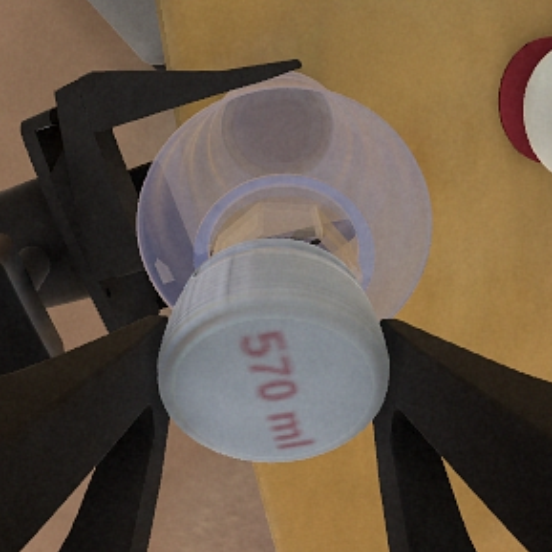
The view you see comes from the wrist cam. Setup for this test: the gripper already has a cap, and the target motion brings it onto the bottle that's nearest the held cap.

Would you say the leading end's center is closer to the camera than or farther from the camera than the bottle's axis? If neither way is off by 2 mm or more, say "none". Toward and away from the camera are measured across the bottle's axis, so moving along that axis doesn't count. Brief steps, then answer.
Leading end at (272, 321), bottle at (284, 300)
Gap along the axis ≈ 1.9 mm
Pushed straight on, it lands at (272, 315)
Its miss has a component of 14.7 px farther from the camera
Scale that way ≈ 5.07 px/mm
Offset = 14.7 / 5.07 = 2.9 mm
Final answer: farther
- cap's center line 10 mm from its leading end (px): (273, 358)
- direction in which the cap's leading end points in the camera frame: [0.02, -0.29, 0.96]
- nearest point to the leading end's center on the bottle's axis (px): (284, 306)
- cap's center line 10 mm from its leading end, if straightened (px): (271, 353)
